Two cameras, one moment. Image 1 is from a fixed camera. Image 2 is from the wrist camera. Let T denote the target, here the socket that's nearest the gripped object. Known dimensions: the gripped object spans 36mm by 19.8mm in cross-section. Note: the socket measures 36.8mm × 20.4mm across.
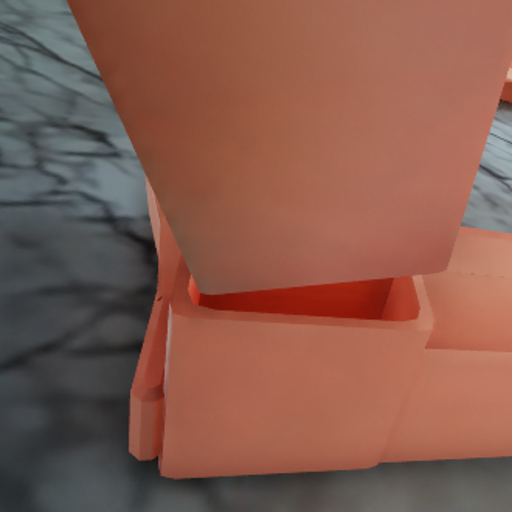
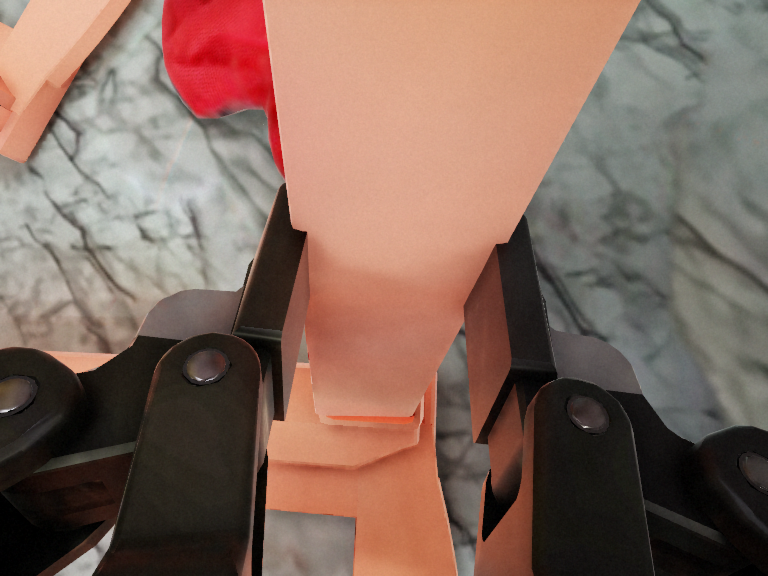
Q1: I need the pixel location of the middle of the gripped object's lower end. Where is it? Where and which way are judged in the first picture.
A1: (326, 227)
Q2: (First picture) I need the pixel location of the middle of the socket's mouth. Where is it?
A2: (312, 276)
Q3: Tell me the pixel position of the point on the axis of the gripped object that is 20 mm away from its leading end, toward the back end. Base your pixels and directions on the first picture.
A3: (322, 139)
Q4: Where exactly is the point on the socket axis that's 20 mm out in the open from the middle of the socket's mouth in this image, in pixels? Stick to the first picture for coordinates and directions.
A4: (336, 176)
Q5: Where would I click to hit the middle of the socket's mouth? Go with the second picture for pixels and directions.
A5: (369, 396)
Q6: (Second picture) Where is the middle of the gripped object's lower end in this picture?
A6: (364, 389)
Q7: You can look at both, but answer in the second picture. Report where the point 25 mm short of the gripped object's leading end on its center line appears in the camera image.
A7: (369, 366)
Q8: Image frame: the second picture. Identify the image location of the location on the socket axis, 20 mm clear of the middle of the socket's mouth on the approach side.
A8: (359, 400)
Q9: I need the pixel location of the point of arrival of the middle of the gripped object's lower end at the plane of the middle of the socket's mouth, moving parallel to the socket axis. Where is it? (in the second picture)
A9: (370, 387)
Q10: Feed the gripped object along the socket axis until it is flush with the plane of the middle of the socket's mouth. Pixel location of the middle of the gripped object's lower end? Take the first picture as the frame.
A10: (311, 288)
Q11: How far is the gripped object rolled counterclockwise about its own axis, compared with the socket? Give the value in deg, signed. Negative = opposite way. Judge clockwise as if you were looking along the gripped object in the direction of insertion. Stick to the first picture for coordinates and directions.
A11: +4
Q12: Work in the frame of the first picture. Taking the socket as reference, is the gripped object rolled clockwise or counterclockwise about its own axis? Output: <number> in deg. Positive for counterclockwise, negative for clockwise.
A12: +4
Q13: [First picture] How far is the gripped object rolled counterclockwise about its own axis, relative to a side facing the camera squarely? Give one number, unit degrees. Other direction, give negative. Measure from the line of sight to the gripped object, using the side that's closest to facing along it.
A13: +3
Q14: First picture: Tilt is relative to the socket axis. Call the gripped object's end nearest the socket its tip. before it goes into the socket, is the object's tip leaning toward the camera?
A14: no
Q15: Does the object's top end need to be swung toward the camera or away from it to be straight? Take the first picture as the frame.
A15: The top end needs to be swung away from the camera.
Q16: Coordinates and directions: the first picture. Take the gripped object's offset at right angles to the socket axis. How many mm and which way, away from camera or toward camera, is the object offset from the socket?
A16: 3.3 mm toward the camera.
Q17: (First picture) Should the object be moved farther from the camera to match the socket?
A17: Yes
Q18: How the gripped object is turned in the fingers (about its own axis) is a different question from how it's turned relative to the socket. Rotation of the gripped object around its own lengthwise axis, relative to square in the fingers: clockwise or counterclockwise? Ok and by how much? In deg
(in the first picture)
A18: Counterclockwise, 6°
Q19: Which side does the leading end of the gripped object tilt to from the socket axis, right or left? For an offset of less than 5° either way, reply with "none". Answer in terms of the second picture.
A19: Left
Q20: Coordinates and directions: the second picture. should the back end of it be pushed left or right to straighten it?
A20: left
